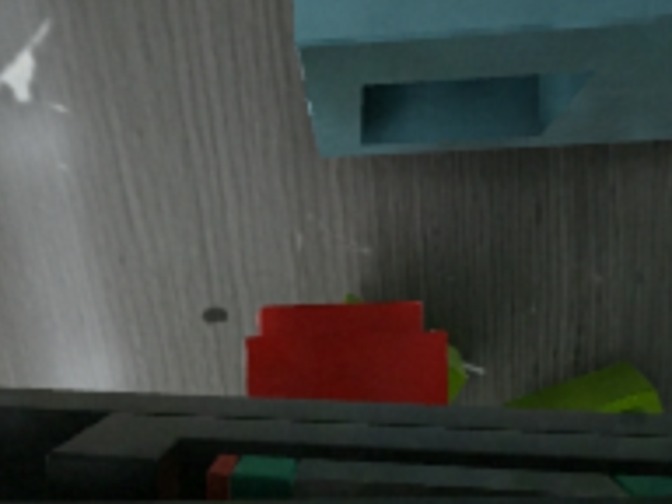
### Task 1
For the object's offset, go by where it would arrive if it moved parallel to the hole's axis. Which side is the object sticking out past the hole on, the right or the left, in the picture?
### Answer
left
